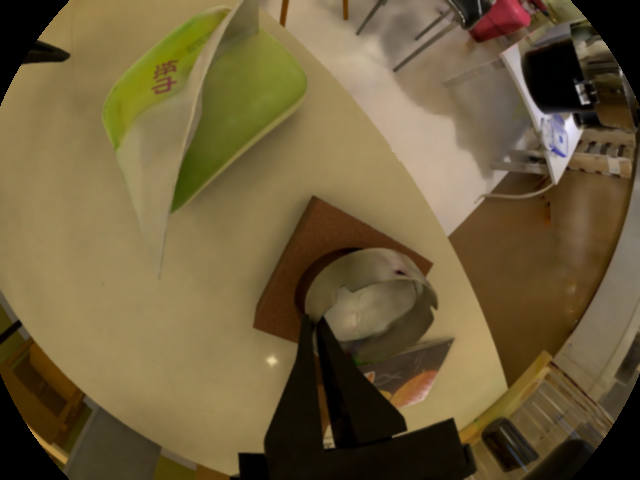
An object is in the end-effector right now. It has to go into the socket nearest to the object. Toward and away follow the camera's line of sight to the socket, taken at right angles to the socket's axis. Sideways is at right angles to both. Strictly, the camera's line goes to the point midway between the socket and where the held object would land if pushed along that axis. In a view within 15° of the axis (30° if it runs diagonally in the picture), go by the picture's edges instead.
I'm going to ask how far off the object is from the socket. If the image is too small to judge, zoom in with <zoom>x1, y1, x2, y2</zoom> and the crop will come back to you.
<zoom>190, 150, 450, 410</zoom>
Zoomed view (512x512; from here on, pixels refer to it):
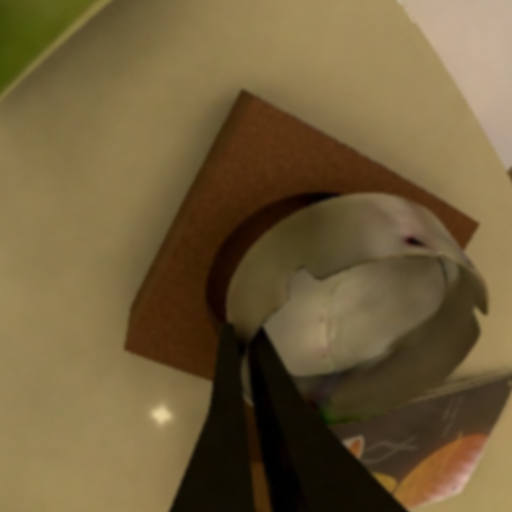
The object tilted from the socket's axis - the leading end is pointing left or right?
right
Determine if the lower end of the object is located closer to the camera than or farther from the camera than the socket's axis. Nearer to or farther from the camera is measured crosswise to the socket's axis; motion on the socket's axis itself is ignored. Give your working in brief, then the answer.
Leading end at (343, 290), socket at (310, 291)
Gap along the axis ≈ 21.3 mm
Pushed straight in, it lands at (325, 264)
Its miss has a component of 16.1 px closer to the camera
Scale that way ≈ 2.15 px/mm
Offset = 16.1 / 2.15 = 7.5 mm
Answer: closer
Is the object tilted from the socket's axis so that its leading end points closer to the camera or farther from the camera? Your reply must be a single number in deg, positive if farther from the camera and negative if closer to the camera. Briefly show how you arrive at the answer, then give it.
Leading end at (343, 290)
30 mm back along its center line: (370, 356)
If it were straight, that would be at (374, 338)
The difference has a component of 15.1 px farther from the camera
At about 2.38 px/mm, that's 15.1 / 2.38 = 6.3 mm
Its back end leans asin(6.3 / 30) = 12° that way, so its leading end points closer to the camera
Answer: -12
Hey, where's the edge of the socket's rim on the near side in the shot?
(260, 208)
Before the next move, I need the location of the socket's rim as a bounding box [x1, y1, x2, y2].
[205, 192, 405, 372]
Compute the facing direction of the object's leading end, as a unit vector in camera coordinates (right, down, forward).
[-0.15, -0.49, 0.86]
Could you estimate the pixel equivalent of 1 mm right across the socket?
2.5
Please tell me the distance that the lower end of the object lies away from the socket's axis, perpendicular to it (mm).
13.0
